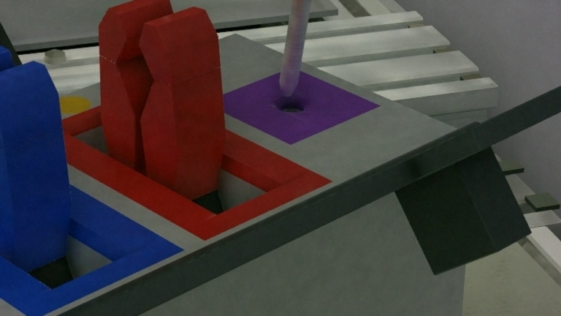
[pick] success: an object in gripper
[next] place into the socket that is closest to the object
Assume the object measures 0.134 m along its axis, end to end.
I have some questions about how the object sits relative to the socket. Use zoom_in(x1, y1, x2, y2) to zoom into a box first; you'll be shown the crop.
zoom_in(240, 0, 380, 140)
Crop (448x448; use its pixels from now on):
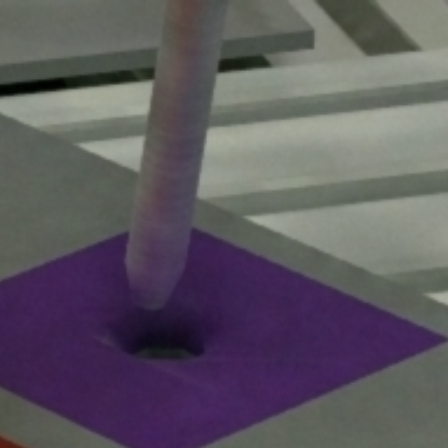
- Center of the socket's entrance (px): (164, 333)
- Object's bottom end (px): (148, 303)
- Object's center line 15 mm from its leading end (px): (172, 153)
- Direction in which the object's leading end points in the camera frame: [-0.13, 0.80, 0.59]
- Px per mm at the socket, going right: 12.0
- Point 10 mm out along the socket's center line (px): (167, 224)
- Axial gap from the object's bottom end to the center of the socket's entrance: 1.5 mm
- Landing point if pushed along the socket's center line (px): (148, 319)
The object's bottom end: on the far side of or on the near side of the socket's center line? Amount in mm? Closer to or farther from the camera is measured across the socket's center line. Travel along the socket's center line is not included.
2.7 mm to the far side
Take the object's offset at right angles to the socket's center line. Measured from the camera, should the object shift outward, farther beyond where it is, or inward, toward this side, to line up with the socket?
Inward
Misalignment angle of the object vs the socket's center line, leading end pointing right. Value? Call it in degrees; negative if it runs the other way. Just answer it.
-7
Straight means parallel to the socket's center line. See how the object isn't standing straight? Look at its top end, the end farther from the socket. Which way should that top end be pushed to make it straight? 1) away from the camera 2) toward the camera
1
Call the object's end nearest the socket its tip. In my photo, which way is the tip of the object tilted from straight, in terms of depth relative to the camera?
Away from the camera
